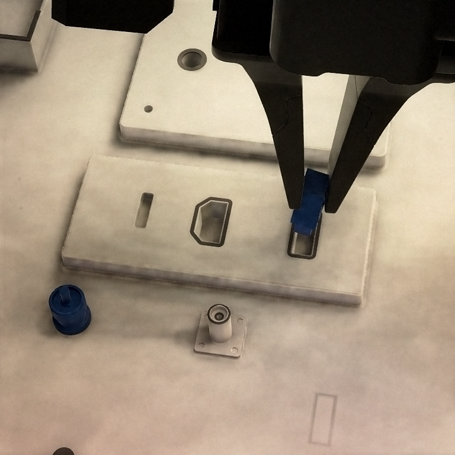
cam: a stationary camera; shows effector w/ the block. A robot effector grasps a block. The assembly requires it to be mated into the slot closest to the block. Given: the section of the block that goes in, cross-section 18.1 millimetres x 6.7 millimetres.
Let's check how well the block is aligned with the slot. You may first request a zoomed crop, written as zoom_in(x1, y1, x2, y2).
zoom_in(240, 160, 390, 310)
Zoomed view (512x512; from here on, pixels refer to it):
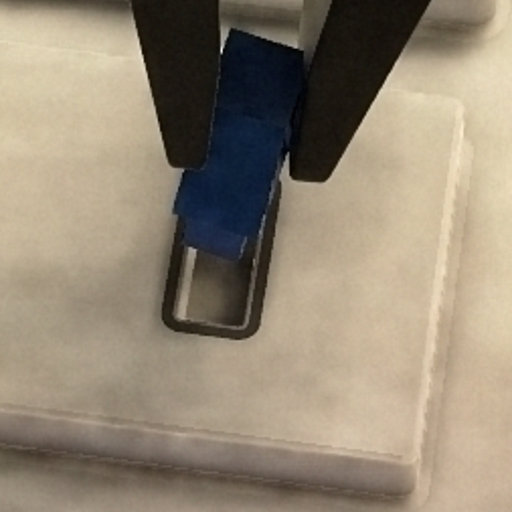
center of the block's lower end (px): (233, 184)
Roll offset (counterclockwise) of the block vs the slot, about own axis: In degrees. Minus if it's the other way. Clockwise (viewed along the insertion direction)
-9
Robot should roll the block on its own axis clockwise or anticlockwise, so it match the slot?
anticlockwise
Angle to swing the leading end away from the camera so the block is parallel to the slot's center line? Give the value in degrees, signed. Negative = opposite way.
-7
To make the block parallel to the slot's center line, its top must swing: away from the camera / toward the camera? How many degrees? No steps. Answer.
away, 7°
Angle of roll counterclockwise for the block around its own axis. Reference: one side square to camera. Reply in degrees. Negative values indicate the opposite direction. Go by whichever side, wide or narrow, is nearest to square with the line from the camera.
-6
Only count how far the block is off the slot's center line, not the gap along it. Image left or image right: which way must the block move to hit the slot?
Image left
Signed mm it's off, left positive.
-1 mm
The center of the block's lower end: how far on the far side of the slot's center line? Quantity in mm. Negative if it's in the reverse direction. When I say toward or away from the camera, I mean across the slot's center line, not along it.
2
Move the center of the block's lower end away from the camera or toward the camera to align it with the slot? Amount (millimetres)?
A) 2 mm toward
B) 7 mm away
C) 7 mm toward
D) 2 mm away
A
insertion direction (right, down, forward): [0.04, 0.55, 0.84]
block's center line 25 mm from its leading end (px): (258, 80)
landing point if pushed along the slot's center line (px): (232, 233)
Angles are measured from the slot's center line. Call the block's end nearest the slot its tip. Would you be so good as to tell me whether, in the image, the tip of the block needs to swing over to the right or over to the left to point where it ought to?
It needs to swing 5° over to the right.
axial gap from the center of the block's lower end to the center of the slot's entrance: 10 mm
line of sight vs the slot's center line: 33°
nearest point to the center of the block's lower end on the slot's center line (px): (223, 201)
